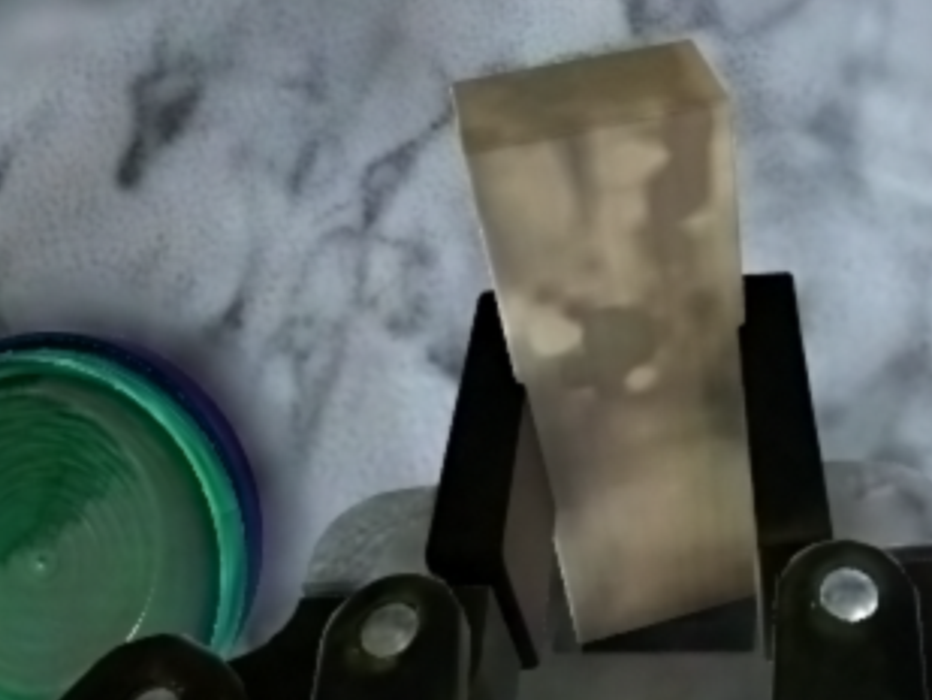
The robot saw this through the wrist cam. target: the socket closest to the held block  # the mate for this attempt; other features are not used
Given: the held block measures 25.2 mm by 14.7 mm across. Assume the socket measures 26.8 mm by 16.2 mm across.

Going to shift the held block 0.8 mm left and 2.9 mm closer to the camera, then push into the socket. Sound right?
Not yet. Tilt the held block's tail end 5° farther from the camera, pivoting on its leading end. Twist it 19° clockwise, as seen from its tail end. Then make that move, and push it straight in.
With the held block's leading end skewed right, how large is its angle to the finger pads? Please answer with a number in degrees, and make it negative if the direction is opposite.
0
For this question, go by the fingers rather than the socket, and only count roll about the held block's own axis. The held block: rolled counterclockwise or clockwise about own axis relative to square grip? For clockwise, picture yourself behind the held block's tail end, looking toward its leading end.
Counterclockwise
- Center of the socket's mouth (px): (658, 602)
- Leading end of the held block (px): (659, 576)
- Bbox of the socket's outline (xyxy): [551, 555, 757, 653]
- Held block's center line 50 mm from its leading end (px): (617, 294)
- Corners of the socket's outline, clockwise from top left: (572, 557), (757, 555), (754, 652), (551, 653)
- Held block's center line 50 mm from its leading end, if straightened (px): (608, 271)
